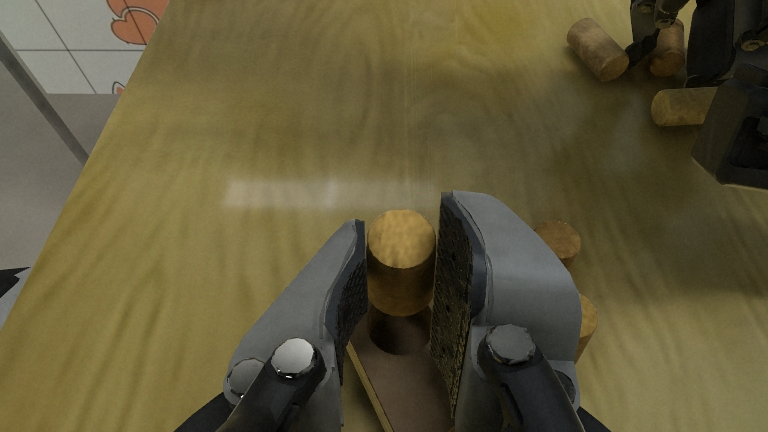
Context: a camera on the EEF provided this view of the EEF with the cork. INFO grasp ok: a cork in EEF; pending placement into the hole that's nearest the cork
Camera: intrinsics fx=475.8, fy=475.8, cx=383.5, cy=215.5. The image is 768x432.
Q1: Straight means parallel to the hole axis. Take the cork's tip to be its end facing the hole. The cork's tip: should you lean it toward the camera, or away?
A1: toward
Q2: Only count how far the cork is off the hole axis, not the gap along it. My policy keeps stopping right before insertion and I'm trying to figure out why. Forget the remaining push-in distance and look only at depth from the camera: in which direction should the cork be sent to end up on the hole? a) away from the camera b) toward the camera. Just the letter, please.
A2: b
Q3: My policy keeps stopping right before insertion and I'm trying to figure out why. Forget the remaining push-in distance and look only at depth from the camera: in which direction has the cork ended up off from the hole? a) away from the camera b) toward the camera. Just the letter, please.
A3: a
